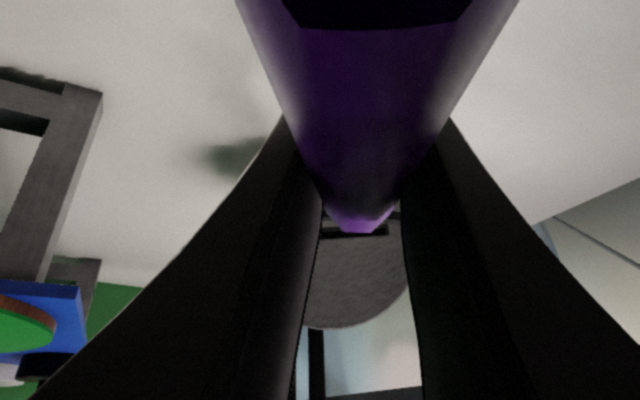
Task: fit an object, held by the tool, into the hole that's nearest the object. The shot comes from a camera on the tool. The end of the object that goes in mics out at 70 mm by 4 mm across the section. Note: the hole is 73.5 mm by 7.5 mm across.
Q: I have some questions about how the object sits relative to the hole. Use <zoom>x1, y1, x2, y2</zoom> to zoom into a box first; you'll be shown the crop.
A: <zoom>120, 0, 510, 390</zoom>
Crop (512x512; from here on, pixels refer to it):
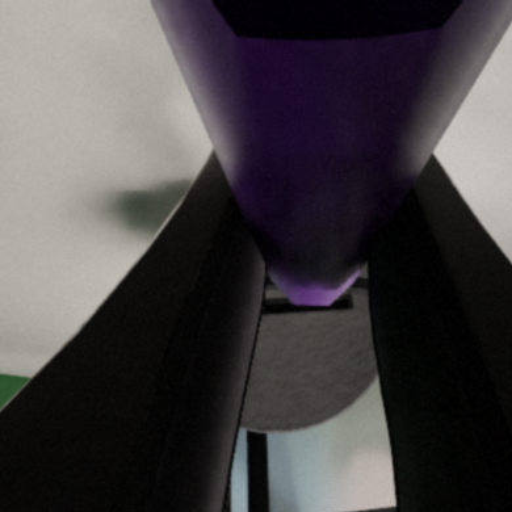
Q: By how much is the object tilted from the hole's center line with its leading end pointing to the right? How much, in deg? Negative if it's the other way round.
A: 1
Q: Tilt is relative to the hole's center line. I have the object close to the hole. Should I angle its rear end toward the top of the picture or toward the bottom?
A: Top
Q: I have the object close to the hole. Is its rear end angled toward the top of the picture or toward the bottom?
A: Bottom
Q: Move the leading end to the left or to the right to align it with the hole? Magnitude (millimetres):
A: Left, 16.3 mm
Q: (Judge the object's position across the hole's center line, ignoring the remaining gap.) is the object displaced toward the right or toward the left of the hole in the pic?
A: toward the right
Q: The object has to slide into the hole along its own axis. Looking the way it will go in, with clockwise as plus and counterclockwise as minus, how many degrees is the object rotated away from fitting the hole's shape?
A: +6°
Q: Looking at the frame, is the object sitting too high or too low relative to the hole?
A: Too low
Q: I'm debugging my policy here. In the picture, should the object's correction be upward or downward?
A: Upward
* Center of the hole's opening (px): (273, 306)
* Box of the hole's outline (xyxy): [196, 292, 353, 319]
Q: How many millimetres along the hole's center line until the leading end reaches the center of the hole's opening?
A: Hard to tell from nearly end-on: roughly 0 to 11 mm. A side view would settle it.
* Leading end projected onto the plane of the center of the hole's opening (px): (309, 308)
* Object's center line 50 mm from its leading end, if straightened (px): (312, 280)
